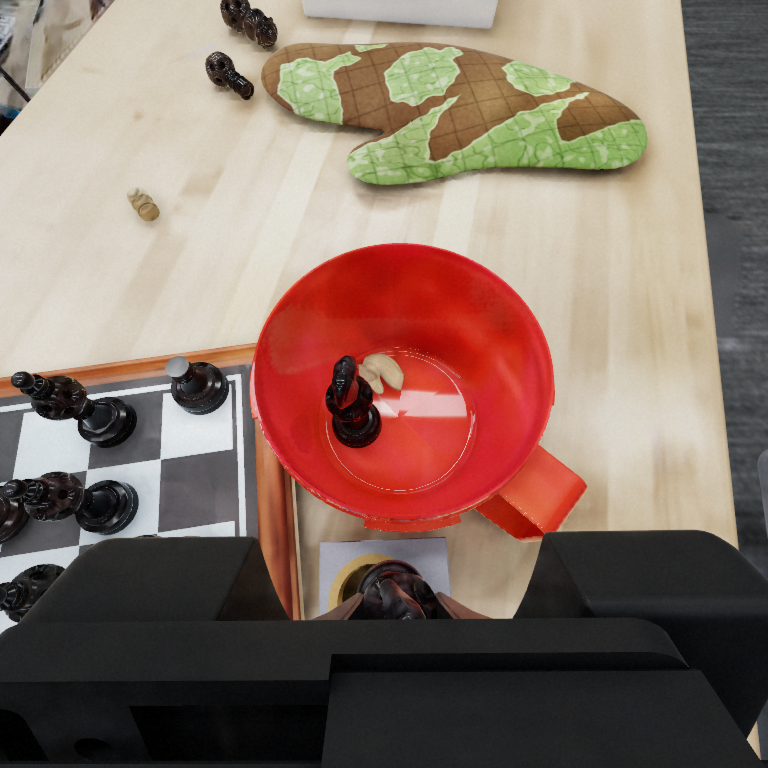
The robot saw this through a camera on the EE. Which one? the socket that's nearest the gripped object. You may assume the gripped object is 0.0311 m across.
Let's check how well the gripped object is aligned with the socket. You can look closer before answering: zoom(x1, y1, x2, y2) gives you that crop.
zoom(310, 530, 490, 710)
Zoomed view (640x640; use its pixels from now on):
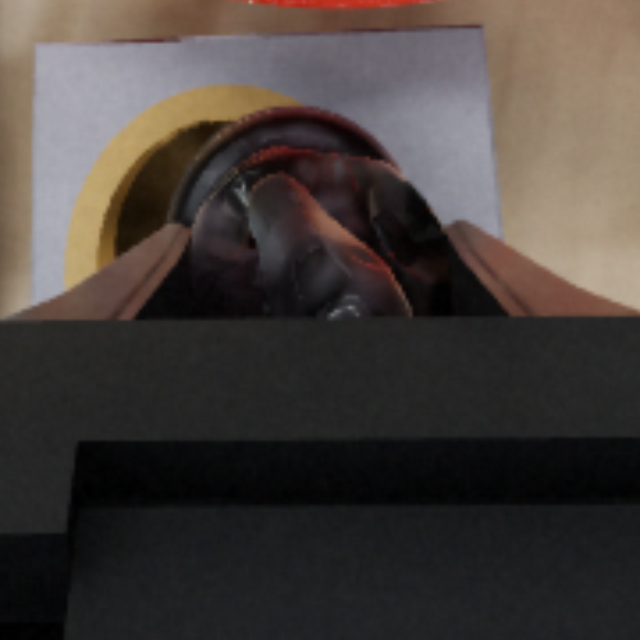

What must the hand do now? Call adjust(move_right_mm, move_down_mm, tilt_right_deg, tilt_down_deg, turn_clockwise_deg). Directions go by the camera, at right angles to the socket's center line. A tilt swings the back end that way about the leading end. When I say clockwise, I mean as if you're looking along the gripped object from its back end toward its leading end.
adjust(-8.0, 1.8, -1, -2, 0)

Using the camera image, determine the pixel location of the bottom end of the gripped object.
(293, 245)

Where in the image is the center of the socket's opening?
(227, 259)

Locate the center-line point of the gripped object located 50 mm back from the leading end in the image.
(316, 300)

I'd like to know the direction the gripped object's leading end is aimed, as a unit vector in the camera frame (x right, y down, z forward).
[-0.02, 0.37, 0.93]

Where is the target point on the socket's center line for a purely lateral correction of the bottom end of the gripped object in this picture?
(227, 262)

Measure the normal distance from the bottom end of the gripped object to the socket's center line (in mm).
8.2 mm
